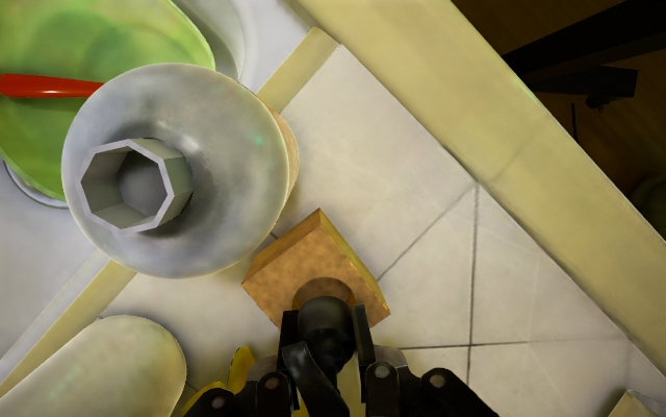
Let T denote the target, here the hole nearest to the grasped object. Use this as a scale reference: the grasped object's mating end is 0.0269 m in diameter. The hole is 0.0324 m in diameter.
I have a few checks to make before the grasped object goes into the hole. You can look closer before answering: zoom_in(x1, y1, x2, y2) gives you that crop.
zoom_in(200, 167, 450, 417)
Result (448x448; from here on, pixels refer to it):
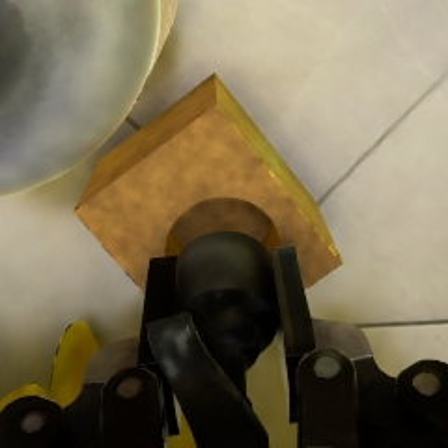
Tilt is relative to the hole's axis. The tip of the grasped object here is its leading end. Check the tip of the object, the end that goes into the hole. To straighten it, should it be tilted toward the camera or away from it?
Away from it
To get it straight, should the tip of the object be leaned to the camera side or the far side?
Lean it 16° to the far side.
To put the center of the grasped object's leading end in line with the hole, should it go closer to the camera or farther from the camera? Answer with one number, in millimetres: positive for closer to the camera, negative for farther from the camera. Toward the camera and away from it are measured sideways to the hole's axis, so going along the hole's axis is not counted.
2
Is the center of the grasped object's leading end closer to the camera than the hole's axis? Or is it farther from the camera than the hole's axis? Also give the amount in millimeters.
2 mm farther
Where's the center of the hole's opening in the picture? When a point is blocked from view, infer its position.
(223, 252)
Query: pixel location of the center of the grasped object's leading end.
(223, 269)
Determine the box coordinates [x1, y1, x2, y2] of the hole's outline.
[164, 197, 281, 306]
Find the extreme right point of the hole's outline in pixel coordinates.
(281, 248)
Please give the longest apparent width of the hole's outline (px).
116
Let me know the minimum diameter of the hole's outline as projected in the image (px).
108
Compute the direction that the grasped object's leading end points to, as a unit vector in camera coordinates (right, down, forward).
[-0.06, -0.44, 0.89]
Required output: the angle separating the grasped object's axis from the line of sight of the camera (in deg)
42
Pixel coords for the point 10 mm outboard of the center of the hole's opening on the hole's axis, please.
(224, 268)
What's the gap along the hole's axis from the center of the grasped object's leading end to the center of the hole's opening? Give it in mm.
6 mm
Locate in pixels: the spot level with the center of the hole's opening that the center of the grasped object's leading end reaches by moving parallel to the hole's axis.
(222, 259)
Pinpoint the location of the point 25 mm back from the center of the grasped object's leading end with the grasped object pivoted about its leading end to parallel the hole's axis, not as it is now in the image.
(226, 316)
